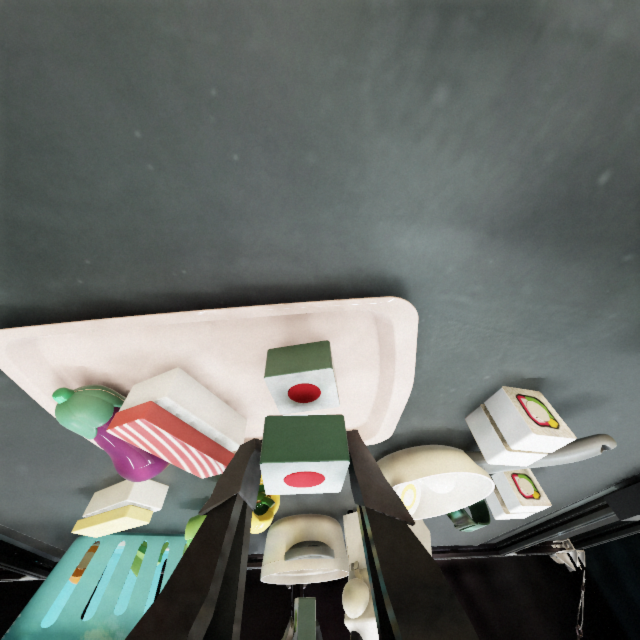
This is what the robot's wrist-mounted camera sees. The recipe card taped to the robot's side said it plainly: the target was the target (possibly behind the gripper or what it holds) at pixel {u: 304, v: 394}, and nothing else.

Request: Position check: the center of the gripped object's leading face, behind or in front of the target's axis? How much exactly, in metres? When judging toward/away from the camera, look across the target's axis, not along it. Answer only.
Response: 0.0029 m behind

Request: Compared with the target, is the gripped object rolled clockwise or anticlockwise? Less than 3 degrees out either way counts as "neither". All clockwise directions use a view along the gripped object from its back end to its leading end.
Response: clockwise

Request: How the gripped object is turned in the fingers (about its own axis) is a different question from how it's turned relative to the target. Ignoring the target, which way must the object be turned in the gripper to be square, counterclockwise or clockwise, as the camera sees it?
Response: It must be turned counterclockwise in the gripper.

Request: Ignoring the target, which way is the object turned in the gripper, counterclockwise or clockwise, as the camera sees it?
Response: It's turned clockwise in the gripper.
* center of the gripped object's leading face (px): [304, 433]
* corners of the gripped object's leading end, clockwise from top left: [264, 414], [344, 413], [336, 449], [269, 450]
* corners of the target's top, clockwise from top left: [262, 378], [333, 367], [340, 407], [280, 415]
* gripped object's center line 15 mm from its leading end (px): [304, 465]
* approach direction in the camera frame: [-0.06, -0.64, 0.76]
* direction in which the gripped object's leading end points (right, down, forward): [-0.05, -0.65, 0.76]
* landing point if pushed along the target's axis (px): [303, 397]
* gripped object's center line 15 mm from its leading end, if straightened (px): [304, 465]
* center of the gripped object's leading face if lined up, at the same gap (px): [304, 430]
